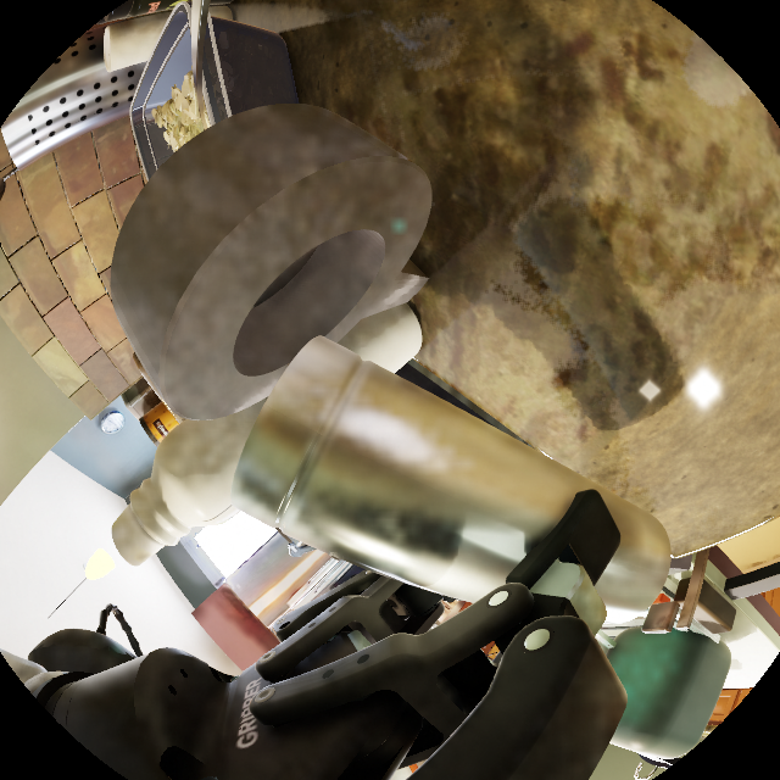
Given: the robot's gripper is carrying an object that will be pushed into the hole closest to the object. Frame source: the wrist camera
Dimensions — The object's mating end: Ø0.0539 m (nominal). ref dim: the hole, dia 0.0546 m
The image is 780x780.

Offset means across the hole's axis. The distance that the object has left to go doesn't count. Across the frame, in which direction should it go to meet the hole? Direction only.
right
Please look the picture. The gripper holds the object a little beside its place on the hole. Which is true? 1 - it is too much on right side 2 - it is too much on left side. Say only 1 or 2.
2
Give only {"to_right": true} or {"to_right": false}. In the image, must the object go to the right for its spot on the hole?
{"to_right": true}
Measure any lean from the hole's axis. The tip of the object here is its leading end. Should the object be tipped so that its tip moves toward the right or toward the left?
Its tip should move toward the right.
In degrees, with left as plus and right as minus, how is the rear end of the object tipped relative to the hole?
-20°
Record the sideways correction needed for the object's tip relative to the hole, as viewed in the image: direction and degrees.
Right, 20°
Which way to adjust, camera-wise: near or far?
Near.
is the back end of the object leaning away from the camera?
yes
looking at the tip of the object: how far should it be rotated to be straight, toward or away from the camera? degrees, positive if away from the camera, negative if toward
+5°
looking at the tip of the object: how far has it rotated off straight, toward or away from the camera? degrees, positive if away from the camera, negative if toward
-5°
